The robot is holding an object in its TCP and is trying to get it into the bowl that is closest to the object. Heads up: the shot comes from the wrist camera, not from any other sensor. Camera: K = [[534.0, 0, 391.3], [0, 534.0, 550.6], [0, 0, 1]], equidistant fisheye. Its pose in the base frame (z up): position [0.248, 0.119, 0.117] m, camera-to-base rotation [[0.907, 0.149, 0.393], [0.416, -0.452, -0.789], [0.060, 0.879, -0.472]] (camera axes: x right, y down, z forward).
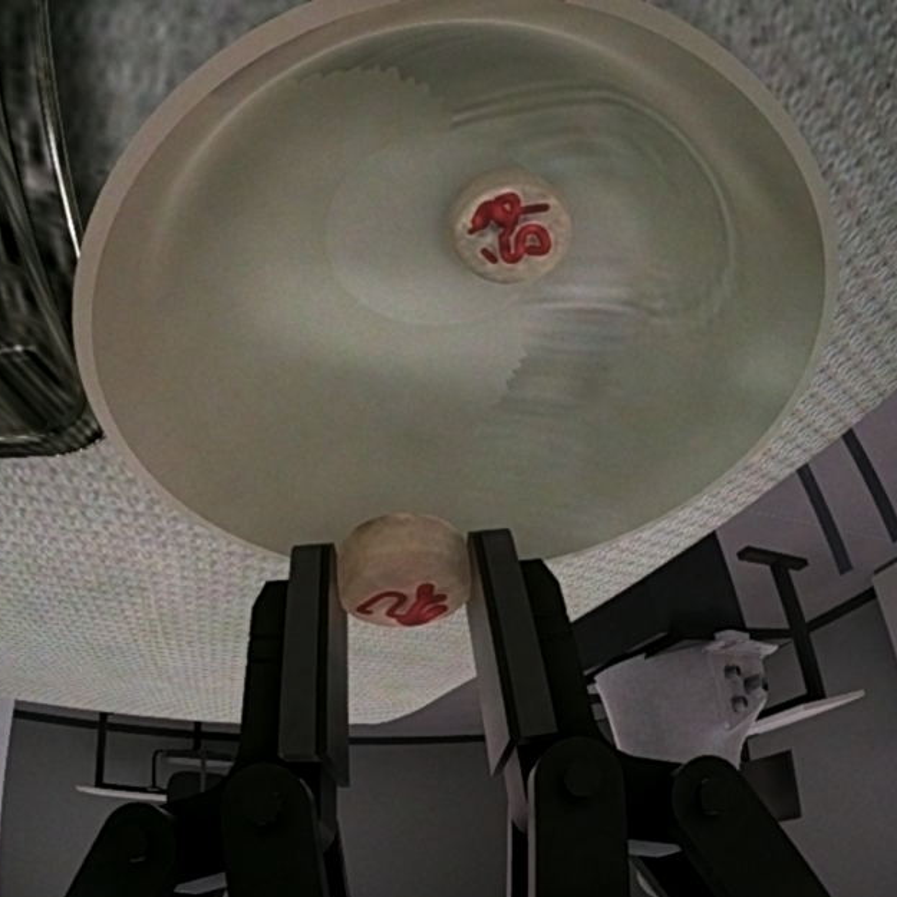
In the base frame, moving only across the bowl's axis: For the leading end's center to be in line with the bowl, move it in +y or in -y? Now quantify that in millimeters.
32.1 mm +y
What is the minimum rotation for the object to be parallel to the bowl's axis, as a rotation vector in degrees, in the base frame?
[7, 3, 0]
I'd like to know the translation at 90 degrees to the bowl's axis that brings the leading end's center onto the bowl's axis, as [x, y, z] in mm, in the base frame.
[-0.5, 32.1, 0.0]
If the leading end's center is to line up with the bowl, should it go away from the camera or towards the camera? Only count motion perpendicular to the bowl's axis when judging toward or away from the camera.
towards
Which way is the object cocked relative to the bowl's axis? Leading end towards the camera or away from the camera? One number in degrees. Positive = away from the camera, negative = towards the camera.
7
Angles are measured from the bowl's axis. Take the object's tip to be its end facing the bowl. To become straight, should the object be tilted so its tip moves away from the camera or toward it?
It should be tilted so its tip moves toward the camera.
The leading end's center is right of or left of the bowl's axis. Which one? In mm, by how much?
17.2 mm left
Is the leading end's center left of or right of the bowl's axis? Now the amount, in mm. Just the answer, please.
17.2 mm left
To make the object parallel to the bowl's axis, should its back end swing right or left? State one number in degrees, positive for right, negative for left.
-1
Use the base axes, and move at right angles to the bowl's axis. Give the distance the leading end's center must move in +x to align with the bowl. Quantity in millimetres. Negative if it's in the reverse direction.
-0.5
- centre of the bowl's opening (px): [486, 409]
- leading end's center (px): [401, 549]
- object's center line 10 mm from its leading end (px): [405, 595]
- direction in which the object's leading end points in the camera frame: [-0.05, -0.81, 0.58]
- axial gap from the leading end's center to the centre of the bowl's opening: 7.7 mm
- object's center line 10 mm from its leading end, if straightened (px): [405, 598]
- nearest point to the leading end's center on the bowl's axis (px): [494, 447]
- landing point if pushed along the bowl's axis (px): [399, 515]
